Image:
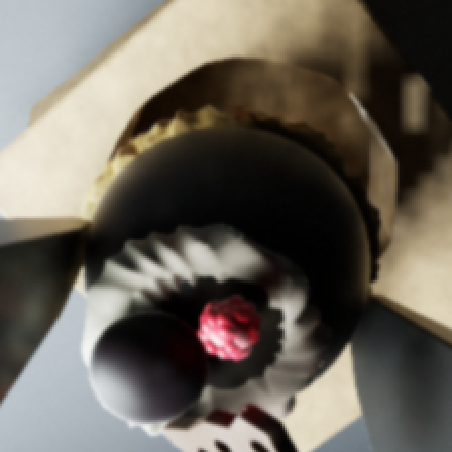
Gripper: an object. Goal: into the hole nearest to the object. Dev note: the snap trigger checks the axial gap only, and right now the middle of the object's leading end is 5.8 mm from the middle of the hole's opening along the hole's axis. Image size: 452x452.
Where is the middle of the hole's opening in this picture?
(253, 205)
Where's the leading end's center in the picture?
(231, 248)
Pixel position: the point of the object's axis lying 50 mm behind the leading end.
(216, 400)
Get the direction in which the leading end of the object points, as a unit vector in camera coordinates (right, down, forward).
[0.00, -0.29, 0.96]
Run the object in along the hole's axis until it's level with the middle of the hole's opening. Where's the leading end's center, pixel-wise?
(232, 238)
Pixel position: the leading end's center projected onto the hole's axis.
(254, 214)
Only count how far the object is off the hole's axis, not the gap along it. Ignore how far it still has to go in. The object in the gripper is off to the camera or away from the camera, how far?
Away from the camera, 8.1 mm.
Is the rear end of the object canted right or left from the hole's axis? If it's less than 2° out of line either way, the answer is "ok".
ok
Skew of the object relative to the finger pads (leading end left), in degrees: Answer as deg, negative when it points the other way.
-1
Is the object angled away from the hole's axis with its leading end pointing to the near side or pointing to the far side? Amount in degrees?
Near side, 2°
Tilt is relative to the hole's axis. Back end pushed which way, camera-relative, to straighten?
Toward the camera.
